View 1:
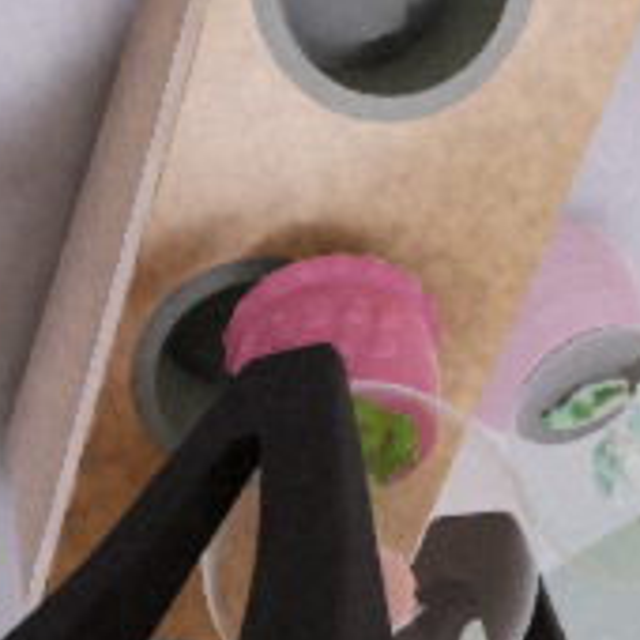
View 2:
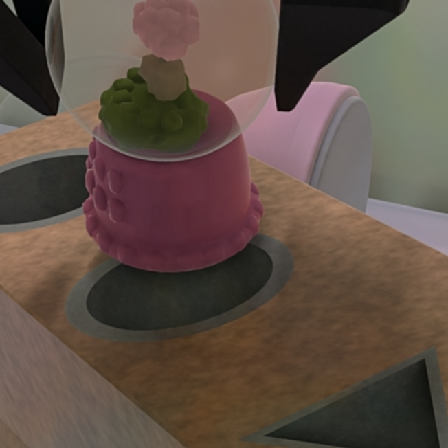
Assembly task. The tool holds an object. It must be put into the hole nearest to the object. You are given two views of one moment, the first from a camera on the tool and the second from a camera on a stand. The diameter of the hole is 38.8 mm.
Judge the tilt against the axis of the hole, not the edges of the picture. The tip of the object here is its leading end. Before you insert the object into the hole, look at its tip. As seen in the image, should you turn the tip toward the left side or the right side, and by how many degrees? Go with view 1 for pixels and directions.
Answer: The left side, 8 degrees
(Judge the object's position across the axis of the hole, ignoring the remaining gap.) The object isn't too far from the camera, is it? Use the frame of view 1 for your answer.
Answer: No, it isn't.
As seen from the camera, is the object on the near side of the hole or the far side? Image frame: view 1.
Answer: near
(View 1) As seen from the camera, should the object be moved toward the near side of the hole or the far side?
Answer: far
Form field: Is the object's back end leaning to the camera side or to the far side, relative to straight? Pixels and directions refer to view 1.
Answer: The back end leans 16° to the far side.
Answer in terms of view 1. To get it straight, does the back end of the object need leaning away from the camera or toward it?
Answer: Toward the camera
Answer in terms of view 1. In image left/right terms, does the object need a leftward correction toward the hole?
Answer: Yes
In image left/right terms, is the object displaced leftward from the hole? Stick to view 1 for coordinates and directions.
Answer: No
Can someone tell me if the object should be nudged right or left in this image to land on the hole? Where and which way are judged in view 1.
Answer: It should be nudged left.
